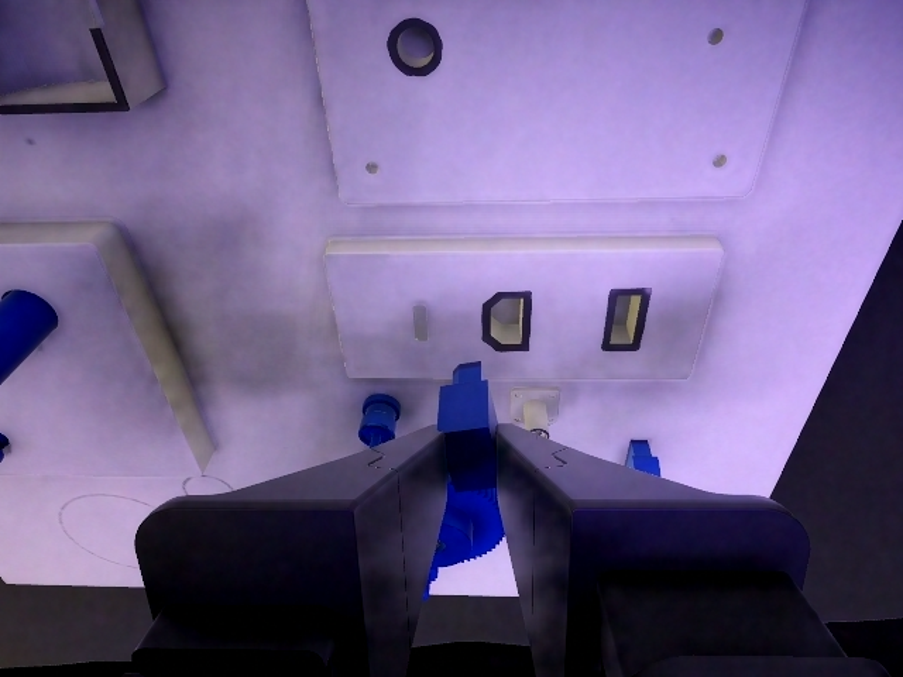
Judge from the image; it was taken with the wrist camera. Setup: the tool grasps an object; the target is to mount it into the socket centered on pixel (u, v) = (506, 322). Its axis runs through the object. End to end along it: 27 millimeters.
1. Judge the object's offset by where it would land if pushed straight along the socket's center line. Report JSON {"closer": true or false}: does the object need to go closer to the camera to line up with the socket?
{"closer": false}
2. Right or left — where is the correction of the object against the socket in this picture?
Right
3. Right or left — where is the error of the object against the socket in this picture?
Left
